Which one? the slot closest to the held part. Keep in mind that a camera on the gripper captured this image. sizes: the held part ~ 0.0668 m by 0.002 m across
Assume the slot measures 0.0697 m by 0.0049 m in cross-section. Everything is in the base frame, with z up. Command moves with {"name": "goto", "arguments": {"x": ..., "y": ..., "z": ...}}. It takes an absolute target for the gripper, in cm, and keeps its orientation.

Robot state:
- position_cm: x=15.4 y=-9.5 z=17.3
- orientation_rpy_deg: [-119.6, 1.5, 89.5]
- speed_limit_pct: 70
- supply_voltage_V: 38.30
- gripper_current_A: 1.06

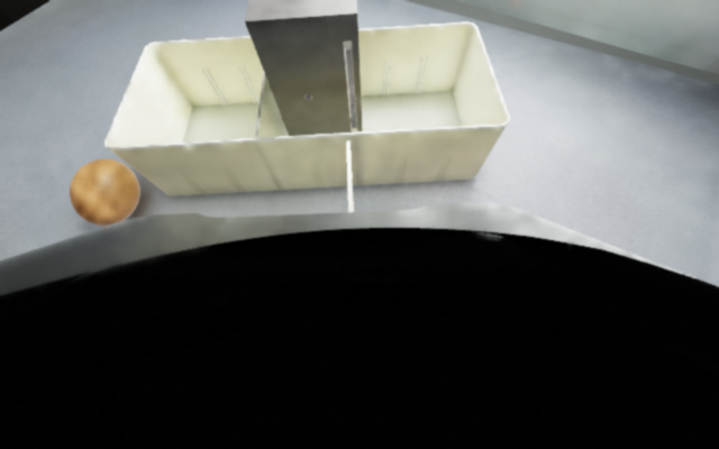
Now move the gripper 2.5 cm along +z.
{"name": "goto", "arguments": {"x": 15.4, "y": -9.5, "z": 19.8}}
